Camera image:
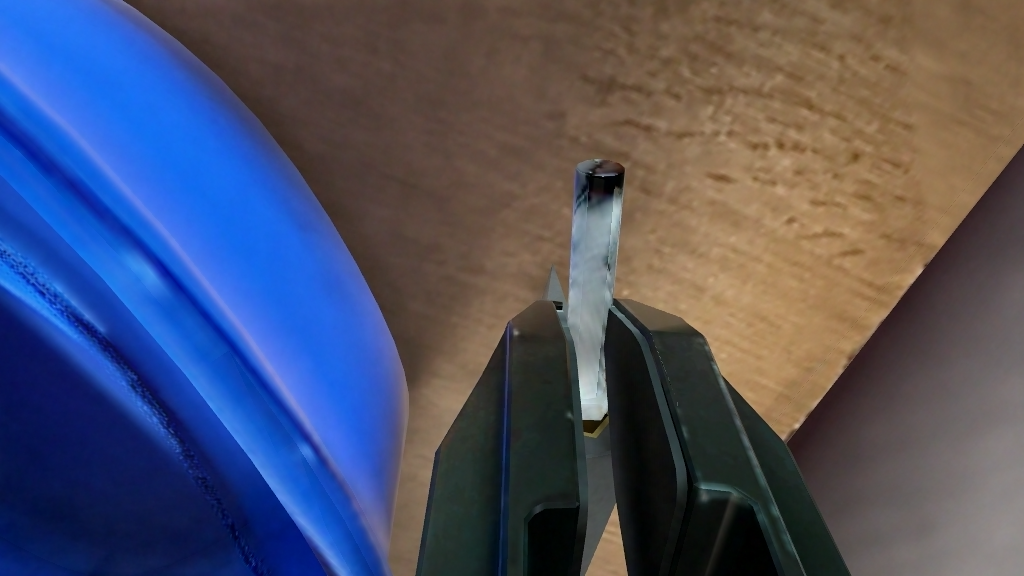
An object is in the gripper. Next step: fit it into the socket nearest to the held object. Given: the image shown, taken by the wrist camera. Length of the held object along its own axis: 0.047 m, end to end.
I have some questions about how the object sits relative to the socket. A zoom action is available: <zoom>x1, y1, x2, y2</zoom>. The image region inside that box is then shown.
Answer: <zoom>470, 140, 820, 490</zoom>
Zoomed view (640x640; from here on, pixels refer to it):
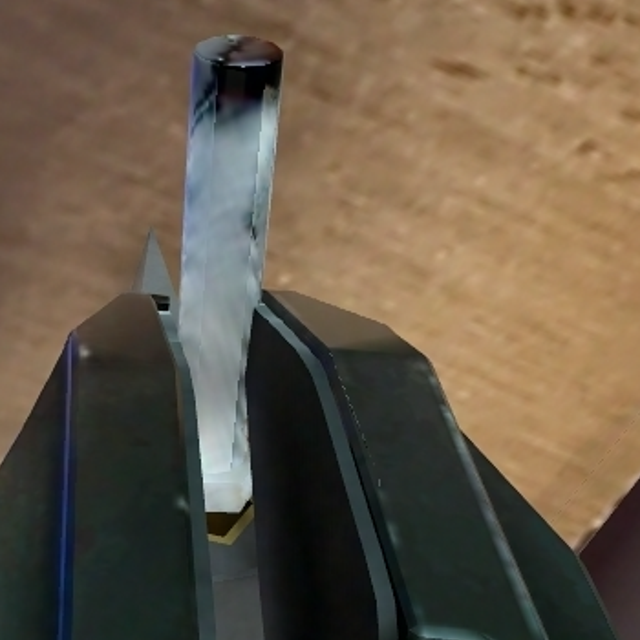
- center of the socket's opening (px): (181, 487)
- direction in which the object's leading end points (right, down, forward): [0.00, 0.86, 0.52]
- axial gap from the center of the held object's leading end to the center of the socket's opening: 2 mm
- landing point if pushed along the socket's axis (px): (201, 493)

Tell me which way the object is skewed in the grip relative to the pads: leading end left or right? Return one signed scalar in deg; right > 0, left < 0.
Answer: 1.0

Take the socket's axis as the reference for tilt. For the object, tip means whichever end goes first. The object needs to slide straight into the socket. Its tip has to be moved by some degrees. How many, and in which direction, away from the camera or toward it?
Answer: 10.5 degrees, toward the camera.

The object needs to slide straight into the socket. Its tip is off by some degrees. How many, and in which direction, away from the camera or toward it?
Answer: 10.5 degrees, away from the camera.

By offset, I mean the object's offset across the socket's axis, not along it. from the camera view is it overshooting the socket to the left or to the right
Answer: to the right

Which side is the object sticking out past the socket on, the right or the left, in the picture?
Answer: right

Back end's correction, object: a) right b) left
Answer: a

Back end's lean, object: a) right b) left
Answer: b
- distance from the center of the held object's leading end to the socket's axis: 2 mm
